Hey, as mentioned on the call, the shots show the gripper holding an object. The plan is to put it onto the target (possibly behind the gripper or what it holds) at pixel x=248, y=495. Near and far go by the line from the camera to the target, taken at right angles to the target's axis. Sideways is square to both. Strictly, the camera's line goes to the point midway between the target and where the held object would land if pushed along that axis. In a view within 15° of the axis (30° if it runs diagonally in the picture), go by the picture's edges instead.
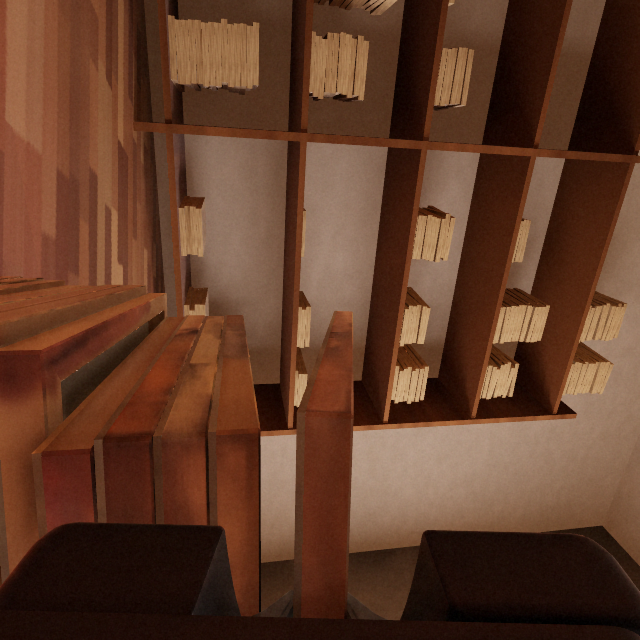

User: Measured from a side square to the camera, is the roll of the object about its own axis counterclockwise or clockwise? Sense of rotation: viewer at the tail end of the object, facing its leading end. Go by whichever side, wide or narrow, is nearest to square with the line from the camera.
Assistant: counterclockwise

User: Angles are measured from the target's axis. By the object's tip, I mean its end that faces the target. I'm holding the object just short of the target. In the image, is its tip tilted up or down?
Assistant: Up

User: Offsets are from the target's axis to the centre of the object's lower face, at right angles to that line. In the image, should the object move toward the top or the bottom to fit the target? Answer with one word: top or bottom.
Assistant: top

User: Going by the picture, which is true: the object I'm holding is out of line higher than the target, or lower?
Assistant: lower

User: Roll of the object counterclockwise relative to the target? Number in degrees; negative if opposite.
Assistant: -1

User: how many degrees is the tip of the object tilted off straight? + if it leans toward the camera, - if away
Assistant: -13°

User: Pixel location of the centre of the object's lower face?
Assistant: [321, 493]

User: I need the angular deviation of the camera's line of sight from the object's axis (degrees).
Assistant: 87°

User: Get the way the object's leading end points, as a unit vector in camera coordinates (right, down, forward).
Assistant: [-1.00, -0.03, 0.07]

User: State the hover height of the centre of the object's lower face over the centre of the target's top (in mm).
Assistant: 35.3 mm

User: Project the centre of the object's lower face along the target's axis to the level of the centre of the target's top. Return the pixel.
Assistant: [249, 499]

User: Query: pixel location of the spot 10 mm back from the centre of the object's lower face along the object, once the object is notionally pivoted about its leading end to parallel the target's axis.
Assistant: [340, 491]

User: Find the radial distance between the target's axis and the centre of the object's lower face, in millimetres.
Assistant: 18.8 mm
